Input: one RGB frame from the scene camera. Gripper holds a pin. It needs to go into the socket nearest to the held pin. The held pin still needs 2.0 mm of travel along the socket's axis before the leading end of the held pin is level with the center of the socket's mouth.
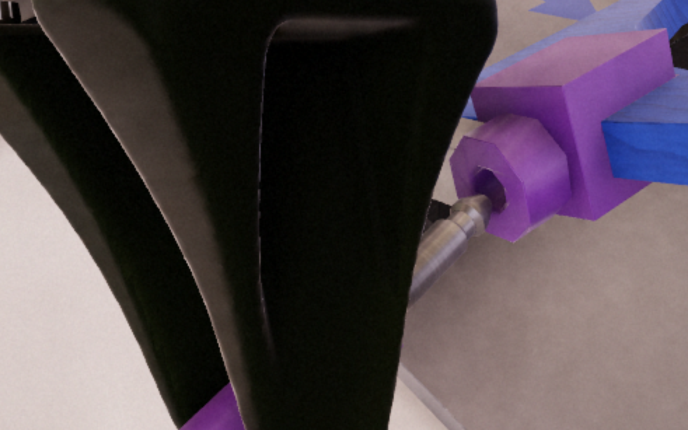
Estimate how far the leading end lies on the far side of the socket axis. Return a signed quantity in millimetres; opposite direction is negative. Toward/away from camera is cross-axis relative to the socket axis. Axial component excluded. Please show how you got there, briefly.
Leading end at (484, 202), socket at (487, 189)
Gap along the axis ≈ 2.0 mm
Pushed straight in, it lands at (491, 197)
Its miss has a component of 1.4 px away from the camera
Scale that way ≈ 2.73 px/mm
Offset = 1.4 / 2.73 = 0.5 mm
Final answer: 0.5
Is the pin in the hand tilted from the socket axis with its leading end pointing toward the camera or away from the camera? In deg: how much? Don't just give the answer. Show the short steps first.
If it were straight, the pin would be seen about 58° from end-on
It's seen about 50° from end-on
Its back end leans 58 - 50 = 8° toward the camera, so its leading end points away from the camera
Final answer: 8° away
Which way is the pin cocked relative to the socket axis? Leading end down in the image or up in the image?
Up
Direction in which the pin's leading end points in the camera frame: [0.60, -0.60, 0.53]
